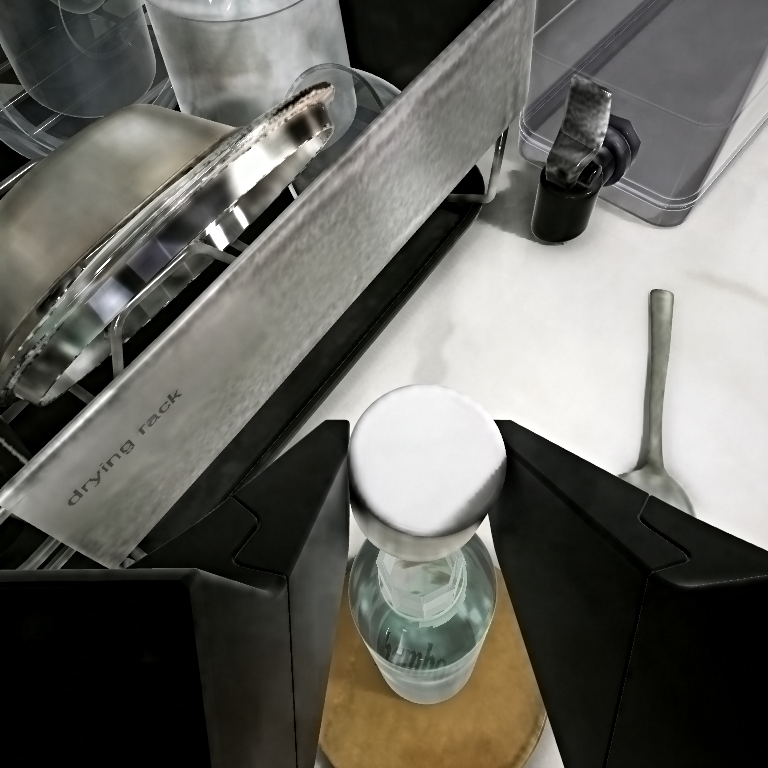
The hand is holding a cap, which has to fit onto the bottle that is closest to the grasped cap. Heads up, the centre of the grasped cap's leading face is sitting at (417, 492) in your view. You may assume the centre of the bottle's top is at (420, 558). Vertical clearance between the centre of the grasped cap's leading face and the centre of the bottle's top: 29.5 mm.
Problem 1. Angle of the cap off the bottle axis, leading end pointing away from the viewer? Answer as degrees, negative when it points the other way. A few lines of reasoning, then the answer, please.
Leading end at (417, 492)
20 mm back along its center line: (426, 457)
If it were straight, that would be at (414, 443)
The difference has a component of 13.4 px toward the viewer
At about 6.53 px/mm, that's 13.4 / 6.53 = 2.1 mm
Its rear end leans asin(2.1 / 20) = 6° that way, so its leading end points away from the viewer
Answer: +6

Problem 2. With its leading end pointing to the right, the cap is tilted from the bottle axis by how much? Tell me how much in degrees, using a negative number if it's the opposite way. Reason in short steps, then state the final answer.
Leading end at (417, 492)
20 mm back along its center line: (426, 457)
If it were straight, that would be at (414, 443)
The difference has a component of 11.2 px to the right
At about 7.08 px/mm, that's 11.2 / 7.08 = 1.6 mm
Its rear end leans asin(1.6 / 20) = 5° that way, so its leading end points to the left
Answer: -5

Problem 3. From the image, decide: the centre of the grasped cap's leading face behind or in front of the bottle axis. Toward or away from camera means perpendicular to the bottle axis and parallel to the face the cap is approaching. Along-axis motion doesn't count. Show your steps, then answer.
Leading end at (417, 492), bottle at (420, 558)
Gap along the axis ≈ 29.5 mm
Pushed straight on, it lands at (420, 541)
Its miss has a component of 17.6 px away from the viewer
Scale that way ≈ 4.83 px/mm
Offset = 17.6 / 4.83 = 3.6 mm
Answer: behind
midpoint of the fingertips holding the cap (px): (405, 450)
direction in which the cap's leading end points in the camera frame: [-0.02, 0.40, 0.92]
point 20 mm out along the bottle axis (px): (418, 530)
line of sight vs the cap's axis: 15 degrees
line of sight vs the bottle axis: 14 degrees
